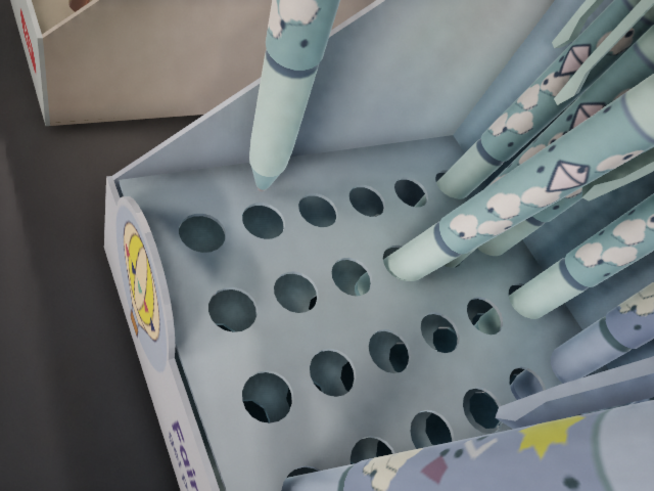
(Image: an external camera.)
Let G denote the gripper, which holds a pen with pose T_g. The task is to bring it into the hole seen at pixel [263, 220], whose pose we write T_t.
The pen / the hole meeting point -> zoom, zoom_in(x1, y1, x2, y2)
zoom_in(200, 100, 380, 280)
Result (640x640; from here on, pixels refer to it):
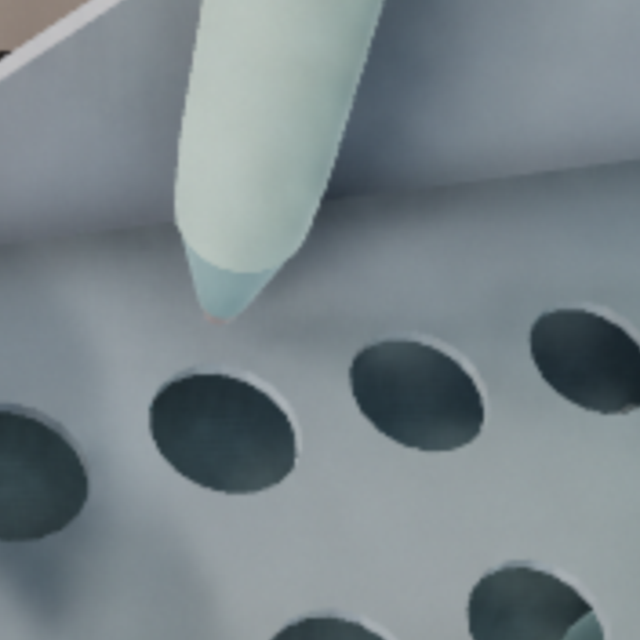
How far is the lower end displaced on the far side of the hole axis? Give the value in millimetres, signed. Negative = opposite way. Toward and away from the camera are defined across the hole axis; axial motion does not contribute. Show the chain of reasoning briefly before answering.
Lower end at [218, 312], hole at [225, 429]
Gap along the axis ≈ 3.5 mm
Pushed straight in, it lands at [208, 340]
Its miss has a component of 75.6 px away from the camera
Scale that way ≈ 10.11 px/mm
Offset = 75.6 / 10.11 = 7.5 mm
Answer: 7.5
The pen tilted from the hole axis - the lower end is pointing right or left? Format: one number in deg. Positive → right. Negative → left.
4
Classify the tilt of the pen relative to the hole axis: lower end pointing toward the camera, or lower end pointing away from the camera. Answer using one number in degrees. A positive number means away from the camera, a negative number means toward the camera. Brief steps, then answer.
Lower end at [218, 312]
30 mm back along its center line: [274, 73]
If it were straight, that would be at [329, 21]
The difference has a component of 60.9 px toward the camera
At about 10.48 px/mm, that's 60.9 / 10.48 = 5.8 mm
Its back end leans asin(5.8 / 30) = 11° that way, so its lower end points away from the camera
Answer: 11
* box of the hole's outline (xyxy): [149, 366, 301, 493]
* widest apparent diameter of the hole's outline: 156 px
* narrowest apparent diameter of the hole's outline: 121 px
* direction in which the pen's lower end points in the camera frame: [-0.22, 0.41, 0.89]
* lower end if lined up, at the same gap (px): [236, 402]
